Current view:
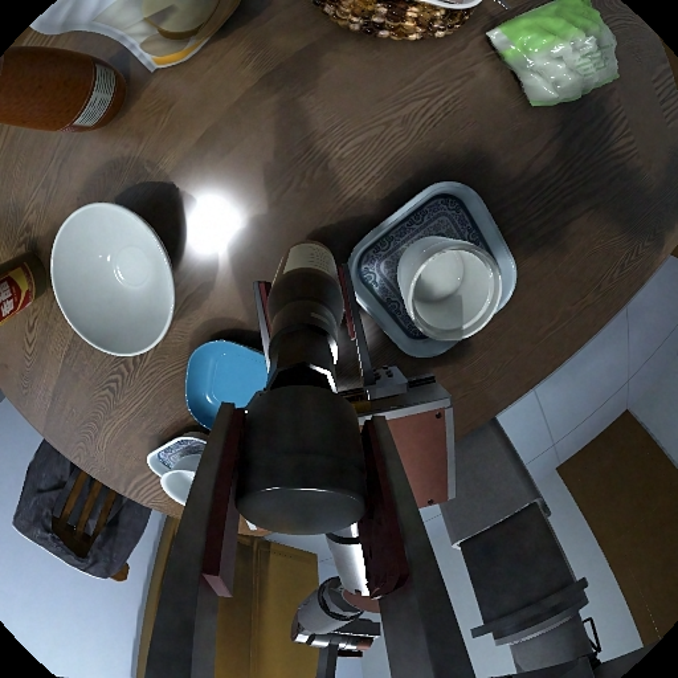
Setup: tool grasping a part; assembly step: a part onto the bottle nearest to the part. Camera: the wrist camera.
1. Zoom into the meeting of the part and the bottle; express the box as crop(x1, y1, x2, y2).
crop(170, 290, 450, 570)
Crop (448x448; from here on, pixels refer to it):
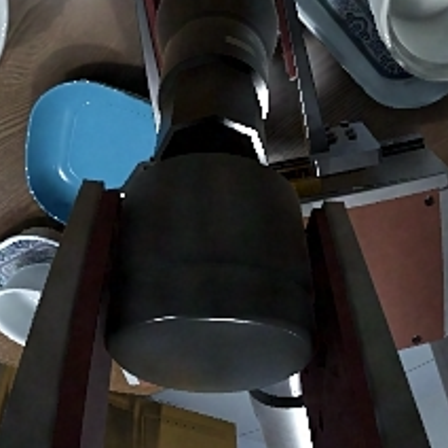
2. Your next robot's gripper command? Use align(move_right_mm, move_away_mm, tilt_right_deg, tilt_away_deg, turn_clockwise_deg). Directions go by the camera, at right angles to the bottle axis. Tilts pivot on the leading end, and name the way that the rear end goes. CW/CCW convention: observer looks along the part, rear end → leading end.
align(-0.4, 8.3, 0, -5, 0)
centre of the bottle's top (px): (210, 161)
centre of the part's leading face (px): (211, 217)
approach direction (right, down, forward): [-0.08, -0.50, 0.86]
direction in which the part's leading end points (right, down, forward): [-0.08, -0.57, 0.82]
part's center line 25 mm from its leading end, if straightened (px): (210, 345)
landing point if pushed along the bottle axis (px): (213, 132)
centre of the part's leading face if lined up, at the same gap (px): (208, 248)
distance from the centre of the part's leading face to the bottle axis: 8.3 mm
